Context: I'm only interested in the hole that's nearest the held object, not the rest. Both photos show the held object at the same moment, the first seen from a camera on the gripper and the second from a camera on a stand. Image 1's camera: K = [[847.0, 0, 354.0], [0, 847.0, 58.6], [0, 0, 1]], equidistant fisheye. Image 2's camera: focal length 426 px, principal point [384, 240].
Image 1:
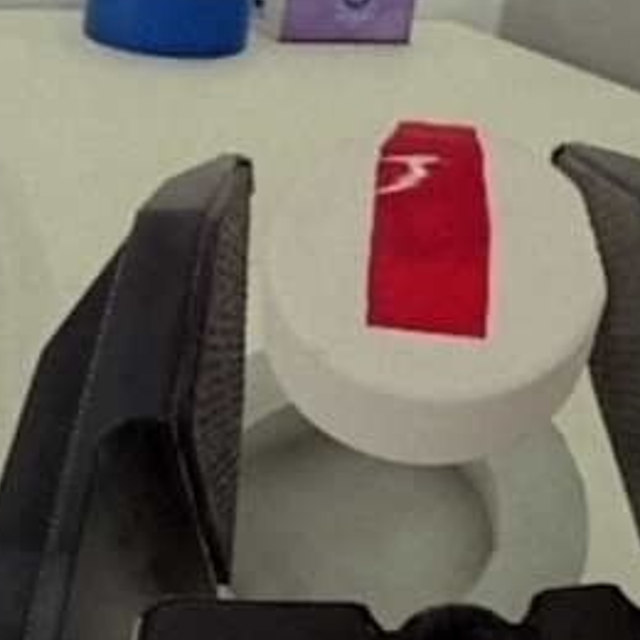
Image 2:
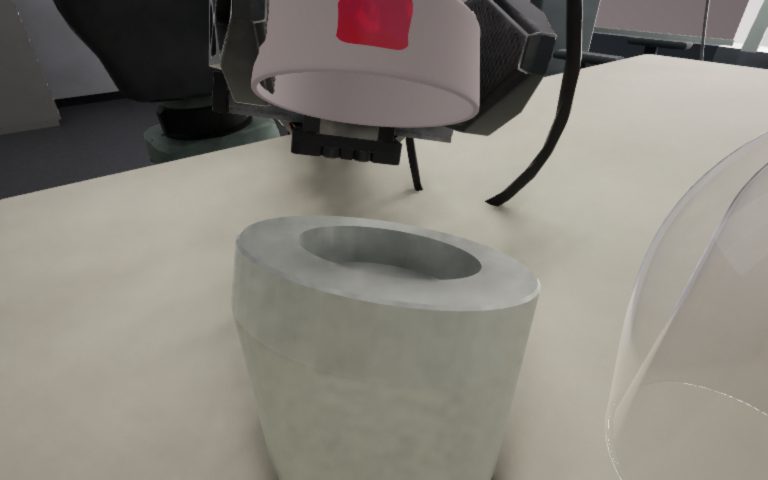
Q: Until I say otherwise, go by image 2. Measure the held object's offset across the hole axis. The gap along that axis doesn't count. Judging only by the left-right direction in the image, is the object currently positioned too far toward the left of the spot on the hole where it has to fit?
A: Yes

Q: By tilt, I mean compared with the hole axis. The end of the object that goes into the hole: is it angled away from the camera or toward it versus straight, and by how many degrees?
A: Toward the camera, 8°

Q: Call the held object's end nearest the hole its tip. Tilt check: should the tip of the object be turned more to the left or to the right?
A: left

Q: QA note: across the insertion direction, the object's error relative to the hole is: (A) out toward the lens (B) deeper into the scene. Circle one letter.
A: A

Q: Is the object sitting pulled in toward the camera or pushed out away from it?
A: Pulled in toward the camera, 12 mm.
